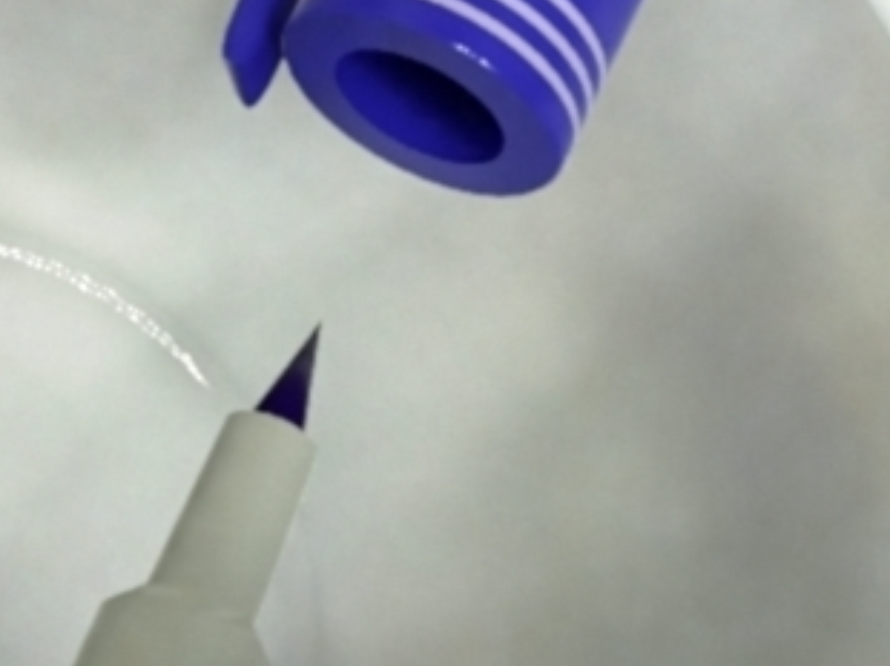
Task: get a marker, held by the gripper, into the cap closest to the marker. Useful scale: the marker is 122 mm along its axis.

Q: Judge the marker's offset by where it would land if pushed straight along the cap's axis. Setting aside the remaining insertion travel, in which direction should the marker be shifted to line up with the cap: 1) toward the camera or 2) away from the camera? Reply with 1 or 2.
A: 1

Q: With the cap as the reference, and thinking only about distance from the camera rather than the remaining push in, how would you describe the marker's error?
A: Further from the camera than the target

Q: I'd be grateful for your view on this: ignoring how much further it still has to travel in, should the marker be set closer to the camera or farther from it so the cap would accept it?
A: closer

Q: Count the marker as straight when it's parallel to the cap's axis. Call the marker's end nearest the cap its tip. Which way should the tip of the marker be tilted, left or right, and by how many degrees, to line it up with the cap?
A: Right, 4 degrees

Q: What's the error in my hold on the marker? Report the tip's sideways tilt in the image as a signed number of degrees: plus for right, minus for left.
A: -4°

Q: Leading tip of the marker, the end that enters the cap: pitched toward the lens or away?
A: Away

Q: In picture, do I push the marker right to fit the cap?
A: No

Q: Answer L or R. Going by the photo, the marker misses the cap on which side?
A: R

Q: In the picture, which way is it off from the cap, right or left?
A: right
